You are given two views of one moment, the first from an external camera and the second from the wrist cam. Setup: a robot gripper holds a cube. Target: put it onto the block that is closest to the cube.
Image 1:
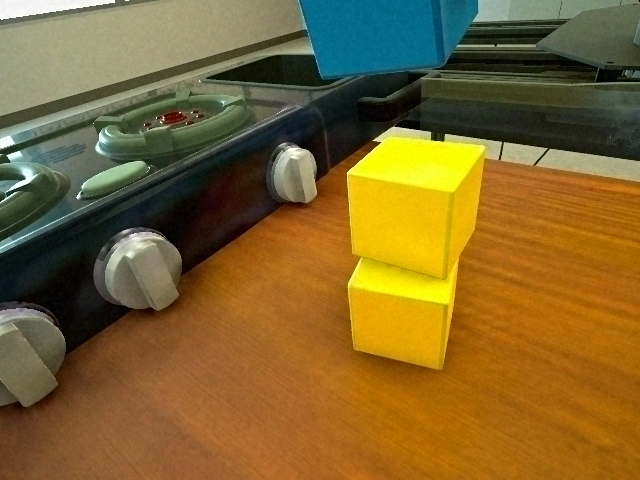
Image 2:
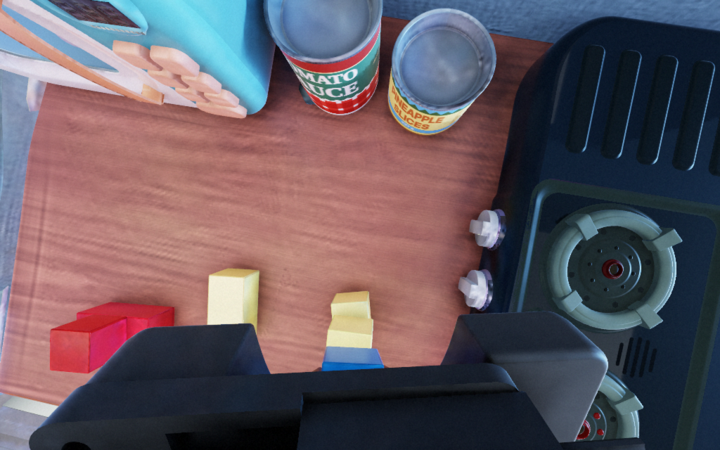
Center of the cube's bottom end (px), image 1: [399, 47]
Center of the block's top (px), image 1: [416, 158]
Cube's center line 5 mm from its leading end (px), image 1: [395, 25]
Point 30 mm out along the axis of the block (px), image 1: [419, 40]
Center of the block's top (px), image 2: [347, 353]
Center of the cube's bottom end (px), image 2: [350, 373]
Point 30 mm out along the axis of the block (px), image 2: [343, 379]
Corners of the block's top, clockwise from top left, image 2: [326, 329], [373, 334], [369, 377], [323, 372]
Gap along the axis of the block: 29 mm
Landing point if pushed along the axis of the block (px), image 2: [353, 349]
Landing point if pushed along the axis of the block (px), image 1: [399, 161]
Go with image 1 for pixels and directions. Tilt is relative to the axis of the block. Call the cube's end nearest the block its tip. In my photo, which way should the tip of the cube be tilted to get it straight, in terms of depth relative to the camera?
Toward the camera
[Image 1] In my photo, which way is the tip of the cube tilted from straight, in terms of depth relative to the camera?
Away from the camera
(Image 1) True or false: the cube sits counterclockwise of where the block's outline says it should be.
True.
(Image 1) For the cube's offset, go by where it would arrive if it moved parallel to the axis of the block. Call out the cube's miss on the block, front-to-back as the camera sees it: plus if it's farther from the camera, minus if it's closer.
-2 mm
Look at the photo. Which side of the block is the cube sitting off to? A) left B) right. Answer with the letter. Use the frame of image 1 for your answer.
A
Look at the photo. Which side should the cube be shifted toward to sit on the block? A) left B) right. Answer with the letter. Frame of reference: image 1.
B
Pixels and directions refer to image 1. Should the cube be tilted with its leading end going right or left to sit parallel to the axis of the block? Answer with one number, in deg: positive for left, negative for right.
9
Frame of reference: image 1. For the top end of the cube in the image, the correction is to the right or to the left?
right
